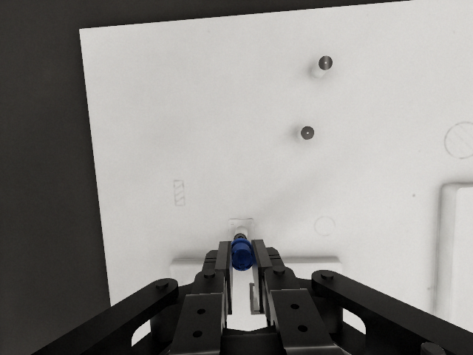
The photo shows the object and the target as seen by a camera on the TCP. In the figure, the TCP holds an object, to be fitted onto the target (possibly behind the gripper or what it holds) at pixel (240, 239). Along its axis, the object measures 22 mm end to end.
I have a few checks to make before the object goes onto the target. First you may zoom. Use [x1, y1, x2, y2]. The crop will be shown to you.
[180, 210, 280, 310]
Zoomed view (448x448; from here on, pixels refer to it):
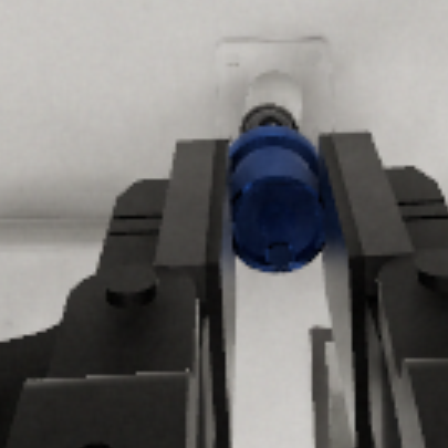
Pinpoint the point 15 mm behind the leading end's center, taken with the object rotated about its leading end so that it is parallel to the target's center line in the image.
[265, 220]
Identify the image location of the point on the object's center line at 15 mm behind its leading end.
[275, 226]
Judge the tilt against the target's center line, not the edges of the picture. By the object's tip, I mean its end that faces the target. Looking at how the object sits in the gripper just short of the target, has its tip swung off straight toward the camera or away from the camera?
Its tip has swung 2° toward the camera.
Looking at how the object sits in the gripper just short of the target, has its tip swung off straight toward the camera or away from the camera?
Its tip has swung 2° toward the camera.
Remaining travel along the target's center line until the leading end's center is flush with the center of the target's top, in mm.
2 mm
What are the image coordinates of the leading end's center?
[271, 172]
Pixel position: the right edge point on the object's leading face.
[323, 178]
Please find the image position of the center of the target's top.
[269, 134]
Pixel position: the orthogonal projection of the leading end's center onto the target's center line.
[268, 138]
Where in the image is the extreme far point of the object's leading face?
[264, 220]
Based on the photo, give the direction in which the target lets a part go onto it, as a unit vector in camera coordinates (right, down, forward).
[0.07, -0.12, 0.99]
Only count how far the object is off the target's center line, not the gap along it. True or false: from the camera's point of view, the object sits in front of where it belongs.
False
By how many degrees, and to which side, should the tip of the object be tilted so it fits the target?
5° to the right
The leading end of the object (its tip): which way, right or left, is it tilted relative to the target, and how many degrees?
Left, 5°
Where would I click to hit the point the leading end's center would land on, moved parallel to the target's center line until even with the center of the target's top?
[272, 167]
